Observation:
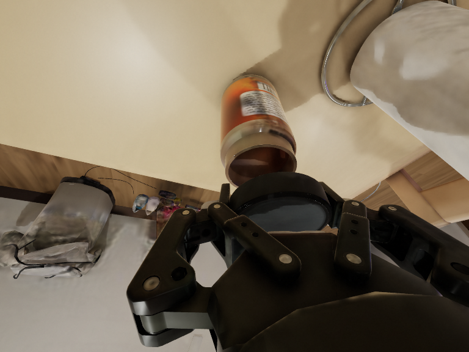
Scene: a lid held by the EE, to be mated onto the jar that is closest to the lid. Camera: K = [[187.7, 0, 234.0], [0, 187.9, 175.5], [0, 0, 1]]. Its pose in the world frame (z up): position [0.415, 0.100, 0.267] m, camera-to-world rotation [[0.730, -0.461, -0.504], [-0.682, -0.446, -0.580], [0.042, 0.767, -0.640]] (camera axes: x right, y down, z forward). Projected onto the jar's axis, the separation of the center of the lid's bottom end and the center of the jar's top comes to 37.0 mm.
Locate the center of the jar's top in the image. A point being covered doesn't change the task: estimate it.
(260, 171)

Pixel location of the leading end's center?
(275, 204)

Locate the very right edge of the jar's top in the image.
(297, 164)

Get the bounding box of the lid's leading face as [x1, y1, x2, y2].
[228, 171, 324, 227]

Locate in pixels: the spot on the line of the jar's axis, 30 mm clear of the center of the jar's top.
(265, 199)

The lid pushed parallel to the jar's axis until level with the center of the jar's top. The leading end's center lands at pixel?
(267, 169)

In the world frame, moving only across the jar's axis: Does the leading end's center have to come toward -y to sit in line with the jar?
No

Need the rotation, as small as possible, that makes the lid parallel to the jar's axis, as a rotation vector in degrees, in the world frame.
[4, -2, 0]

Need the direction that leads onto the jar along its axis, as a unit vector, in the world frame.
[0.00, 0.00, -1.00]

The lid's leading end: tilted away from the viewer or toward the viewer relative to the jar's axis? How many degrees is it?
4° away

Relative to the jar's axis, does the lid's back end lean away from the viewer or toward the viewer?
Toward

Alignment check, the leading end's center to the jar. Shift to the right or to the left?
Left

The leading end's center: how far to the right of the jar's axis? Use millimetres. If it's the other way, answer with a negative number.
6.7
